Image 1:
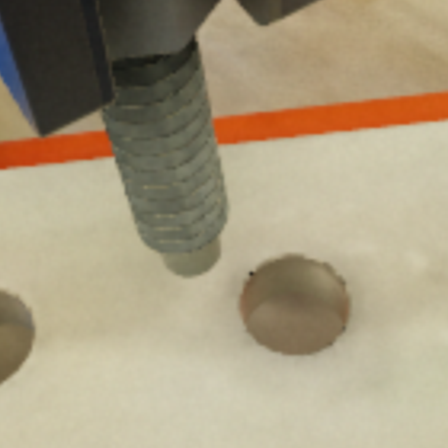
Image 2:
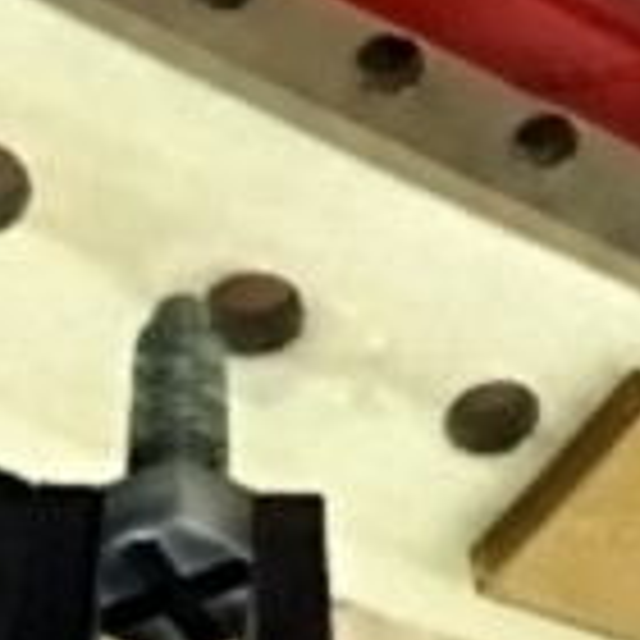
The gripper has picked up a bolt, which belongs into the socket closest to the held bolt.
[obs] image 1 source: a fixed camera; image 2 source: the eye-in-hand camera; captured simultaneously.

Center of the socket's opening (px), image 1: [294, 302]
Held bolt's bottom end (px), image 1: [192, 253]
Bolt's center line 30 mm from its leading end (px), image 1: [149, 80]
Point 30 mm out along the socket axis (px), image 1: [291, 165]
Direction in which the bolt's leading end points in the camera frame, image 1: [0.10, 0.70, 0.71]
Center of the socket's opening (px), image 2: [252, 315]
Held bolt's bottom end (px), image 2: [181, 316]
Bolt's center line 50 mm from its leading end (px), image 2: [174, 587]
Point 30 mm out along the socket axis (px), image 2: [260, 466]
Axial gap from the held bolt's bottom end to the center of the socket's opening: 11 mm
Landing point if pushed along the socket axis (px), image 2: [181, 266]
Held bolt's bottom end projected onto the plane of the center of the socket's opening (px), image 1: [199, 296]
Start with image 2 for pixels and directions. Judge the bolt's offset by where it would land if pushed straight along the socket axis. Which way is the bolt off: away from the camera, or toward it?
toward
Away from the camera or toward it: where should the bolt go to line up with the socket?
Away from it
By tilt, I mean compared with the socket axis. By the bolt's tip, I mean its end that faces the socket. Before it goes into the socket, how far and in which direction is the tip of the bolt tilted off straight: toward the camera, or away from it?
5° away from the camera
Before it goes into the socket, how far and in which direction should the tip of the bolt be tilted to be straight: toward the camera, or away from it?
5° toward the camera
